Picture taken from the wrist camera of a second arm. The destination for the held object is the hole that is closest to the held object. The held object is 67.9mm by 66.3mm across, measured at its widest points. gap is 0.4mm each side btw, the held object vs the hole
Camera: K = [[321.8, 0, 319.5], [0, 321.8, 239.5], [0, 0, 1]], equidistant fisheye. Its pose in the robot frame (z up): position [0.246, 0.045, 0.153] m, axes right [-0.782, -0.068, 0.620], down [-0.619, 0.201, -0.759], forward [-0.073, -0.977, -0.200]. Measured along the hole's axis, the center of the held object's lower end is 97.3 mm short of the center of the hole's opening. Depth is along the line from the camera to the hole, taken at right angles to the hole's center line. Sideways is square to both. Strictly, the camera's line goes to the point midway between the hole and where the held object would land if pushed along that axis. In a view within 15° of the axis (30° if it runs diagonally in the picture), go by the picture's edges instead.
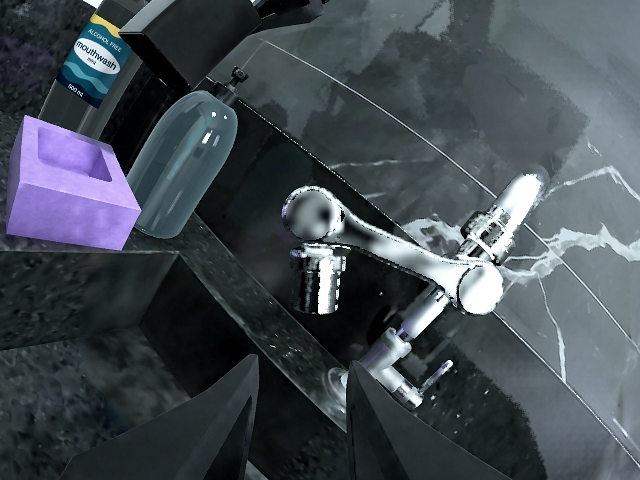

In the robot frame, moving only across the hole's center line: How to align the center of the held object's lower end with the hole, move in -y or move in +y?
+y
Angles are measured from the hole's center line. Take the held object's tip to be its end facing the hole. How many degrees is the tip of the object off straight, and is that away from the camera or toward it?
15°, toward the camera
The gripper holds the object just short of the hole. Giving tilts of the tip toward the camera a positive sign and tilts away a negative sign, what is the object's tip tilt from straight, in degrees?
+15°
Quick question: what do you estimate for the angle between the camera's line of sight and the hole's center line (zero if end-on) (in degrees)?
68°
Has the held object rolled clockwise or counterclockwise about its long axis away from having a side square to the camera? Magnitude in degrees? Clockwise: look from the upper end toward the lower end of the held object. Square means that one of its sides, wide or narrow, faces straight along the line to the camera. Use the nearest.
Counterclockwise, 21°
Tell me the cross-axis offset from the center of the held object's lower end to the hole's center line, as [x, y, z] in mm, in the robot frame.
[11.3, 19.5, 0.0]
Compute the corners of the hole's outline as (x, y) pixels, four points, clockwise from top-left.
[37, 125], [99, 147], [114, 183], [38, 162]
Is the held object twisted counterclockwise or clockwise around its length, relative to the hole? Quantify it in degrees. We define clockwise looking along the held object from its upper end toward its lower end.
0°
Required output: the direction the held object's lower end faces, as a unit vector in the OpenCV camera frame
[-0.58, 0.81, -0.11]
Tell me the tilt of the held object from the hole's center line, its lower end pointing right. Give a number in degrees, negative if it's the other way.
-10
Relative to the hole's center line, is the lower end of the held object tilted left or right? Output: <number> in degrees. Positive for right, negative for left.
-10
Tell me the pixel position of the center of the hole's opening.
[72, 153]
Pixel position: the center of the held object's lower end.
[153, 60]
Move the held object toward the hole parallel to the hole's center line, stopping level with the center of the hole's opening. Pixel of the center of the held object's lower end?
[95, 160]
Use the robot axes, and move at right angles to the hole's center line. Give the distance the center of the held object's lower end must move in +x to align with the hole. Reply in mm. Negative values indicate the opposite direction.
11
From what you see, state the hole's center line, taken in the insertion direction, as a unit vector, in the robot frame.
[0.00, 0.00, -1.00]
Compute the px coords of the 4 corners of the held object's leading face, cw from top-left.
[115, 32], [143, 32], [195, 92], [161, 81]
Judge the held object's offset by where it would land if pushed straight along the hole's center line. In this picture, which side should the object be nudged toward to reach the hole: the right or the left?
It should be nudged toward the left.
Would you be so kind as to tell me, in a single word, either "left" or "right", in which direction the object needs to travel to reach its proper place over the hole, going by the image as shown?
left
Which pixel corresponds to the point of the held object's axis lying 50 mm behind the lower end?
[195, 19]
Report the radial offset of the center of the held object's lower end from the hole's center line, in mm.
23 mm
